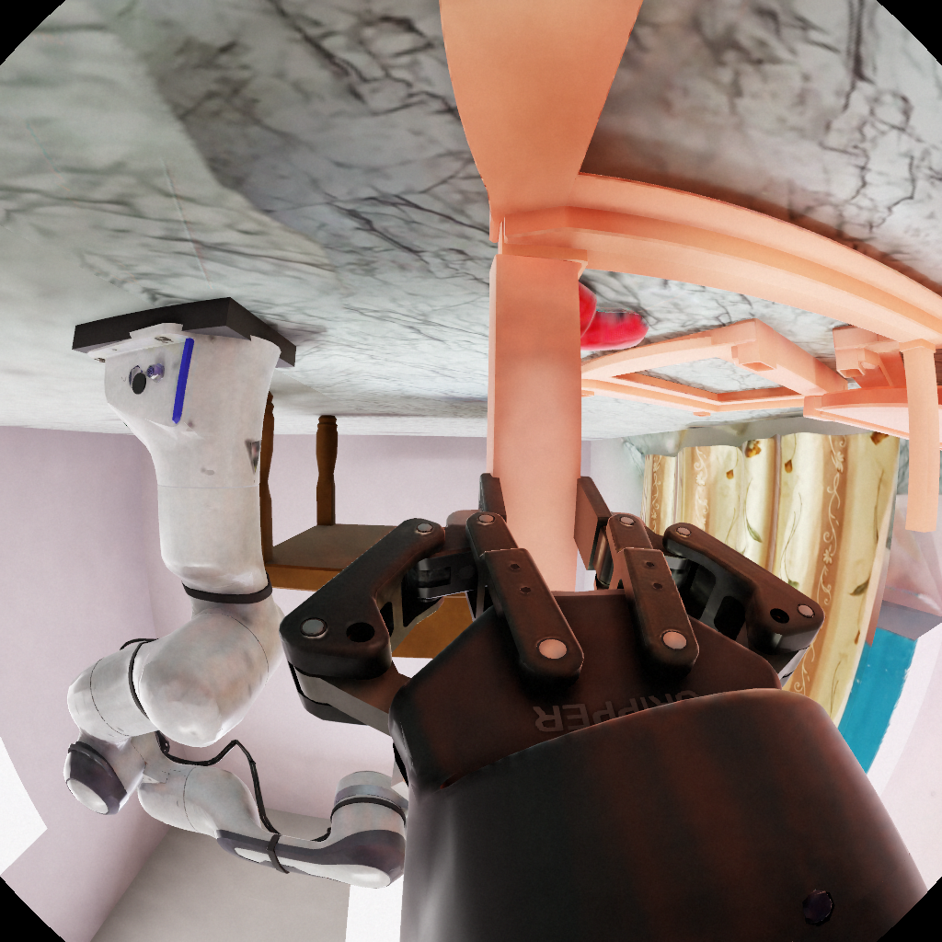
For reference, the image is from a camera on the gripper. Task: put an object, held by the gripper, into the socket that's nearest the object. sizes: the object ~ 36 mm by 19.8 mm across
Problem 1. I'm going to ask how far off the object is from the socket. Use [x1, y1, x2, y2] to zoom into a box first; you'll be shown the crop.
[270, 230, 680, 640]
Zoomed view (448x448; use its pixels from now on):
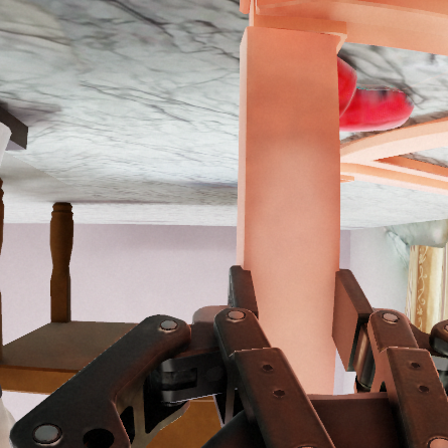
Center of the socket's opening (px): (296, 41)
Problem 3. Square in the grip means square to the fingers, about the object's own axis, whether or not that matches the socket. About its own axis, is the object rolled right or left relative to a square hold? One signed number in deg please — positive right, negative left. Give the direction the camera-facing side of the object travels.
3.3
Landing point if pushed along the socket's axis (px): (286, 26)
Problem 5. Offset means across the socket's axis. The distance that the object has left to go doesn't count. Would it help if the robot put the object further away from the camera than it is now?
Yes
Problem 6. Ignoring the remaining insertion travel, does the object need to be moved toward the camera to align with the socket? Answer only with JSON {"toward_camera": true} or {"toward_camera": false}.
{"toward_camera": false}
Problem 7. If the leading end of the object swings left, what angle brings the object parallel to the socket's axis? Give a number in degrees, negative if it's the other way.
-0.1
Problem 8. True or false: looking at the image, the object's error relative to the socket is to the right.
False
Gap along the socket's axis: 0.67 cm
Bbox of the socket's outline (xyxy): [254, 29, 340, 53]
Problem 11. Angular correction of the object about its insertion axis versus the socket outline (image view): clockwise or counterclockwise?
counterclockwise
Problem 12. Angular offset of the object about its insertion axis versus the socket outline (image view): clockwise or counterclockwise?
clockwise
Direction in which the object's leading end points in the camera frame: [0.02, -1.00, -0.01]
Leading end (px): (287, 41)
